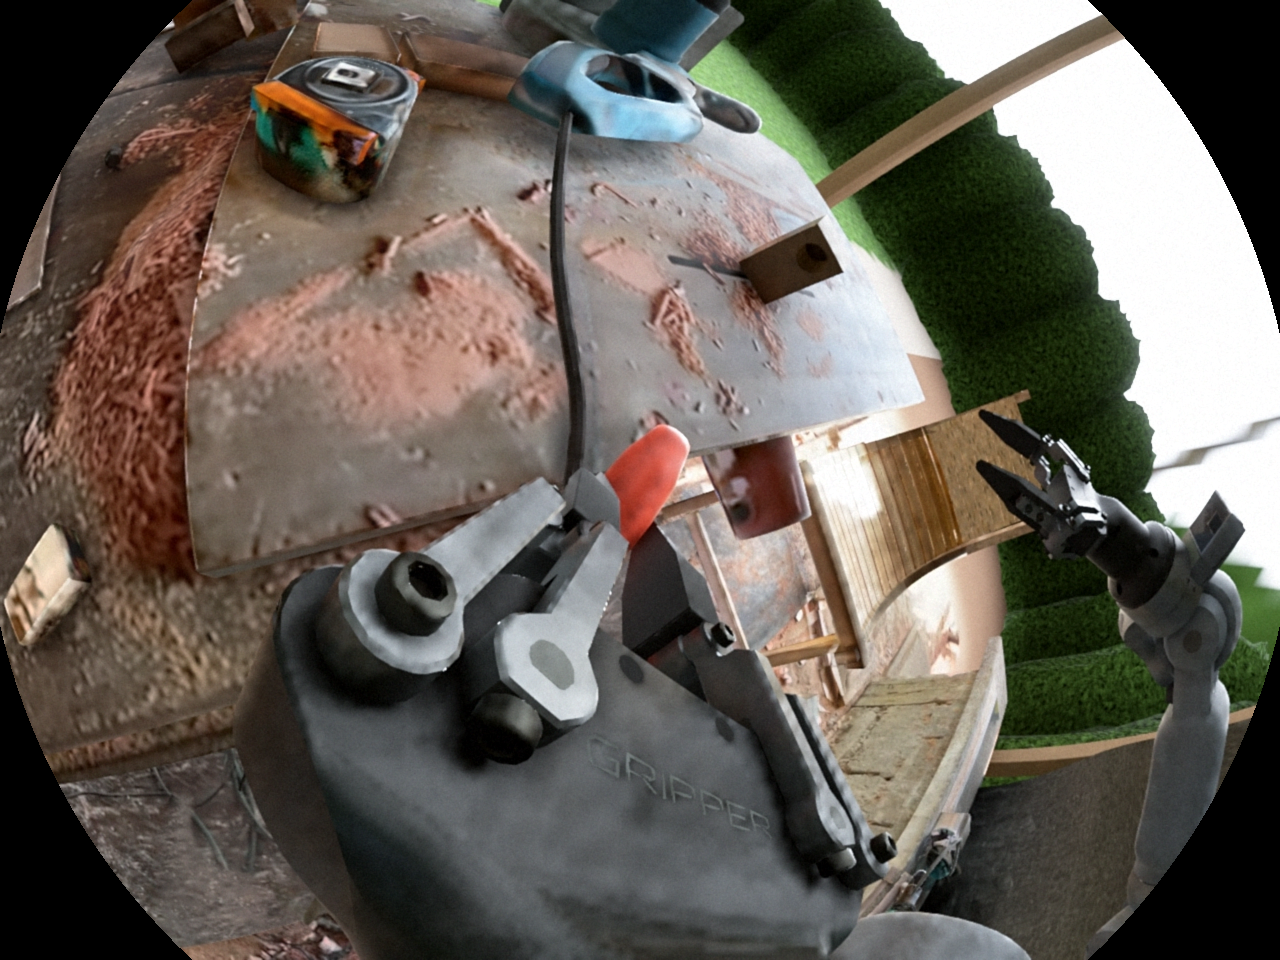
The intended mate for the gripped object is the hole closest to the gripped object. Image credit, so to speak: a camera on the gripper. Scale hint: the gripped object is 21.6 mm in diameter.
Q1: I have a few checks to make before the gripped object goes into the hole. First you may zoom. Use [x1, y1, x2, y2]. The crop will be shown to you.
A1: [530, 220, 970, 660]
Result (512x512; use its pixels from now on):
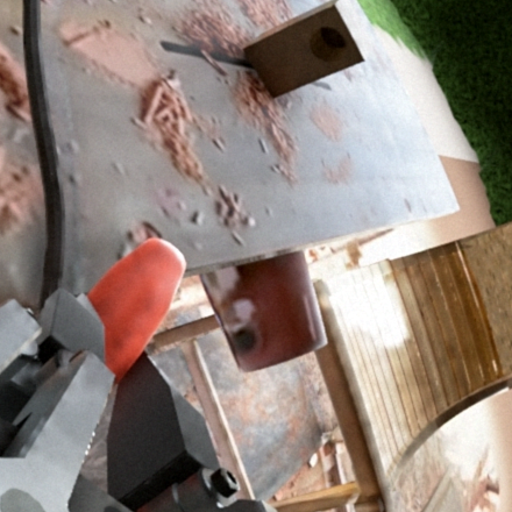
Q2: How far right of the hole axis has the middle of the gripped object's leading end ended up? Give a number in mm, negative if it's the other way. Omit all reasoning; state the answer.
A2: -0.3
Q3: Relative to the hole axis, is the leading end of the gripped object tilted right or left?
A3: Right
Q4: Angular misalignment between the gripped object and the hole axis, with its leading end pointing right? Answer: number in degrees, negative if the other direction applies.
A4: 6
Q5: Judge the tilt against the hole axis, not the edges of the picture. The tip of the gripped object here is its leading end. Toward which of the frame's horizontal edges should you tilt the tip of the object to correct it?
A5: Toward the bottom edge
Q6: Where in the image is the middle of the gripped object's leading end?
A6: (165,254)
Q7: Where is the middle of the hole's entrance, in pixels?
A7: (327,44)
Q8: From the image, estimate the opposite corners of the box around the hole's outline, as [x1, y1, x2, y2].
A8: [309, 26, 345, 61]
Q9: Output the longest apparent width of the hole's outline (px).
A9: 38
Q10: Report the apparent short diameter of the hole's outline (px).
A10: 33
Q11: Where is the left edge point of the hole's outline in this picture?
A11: (309,39)
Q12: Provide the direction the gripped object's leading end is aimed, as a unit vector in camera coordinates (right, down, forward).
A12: [0.57, -0.75, 0.35]
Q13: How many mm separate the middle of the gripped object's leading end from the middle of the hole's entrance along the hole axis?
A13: Can't tell exactly at this size: about 229 to 266 mm. A closer look would settle it.
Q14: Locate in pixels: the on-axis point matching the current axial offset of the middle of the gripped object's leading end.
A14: (166,253)
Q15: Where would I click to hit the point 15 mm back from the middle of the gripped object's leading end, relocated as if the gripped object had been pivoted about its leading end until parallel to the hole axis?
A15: (141,286)
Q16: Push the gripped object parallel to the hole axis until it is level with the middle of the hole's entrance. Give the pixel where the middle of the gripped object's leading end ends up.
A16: (326,45)
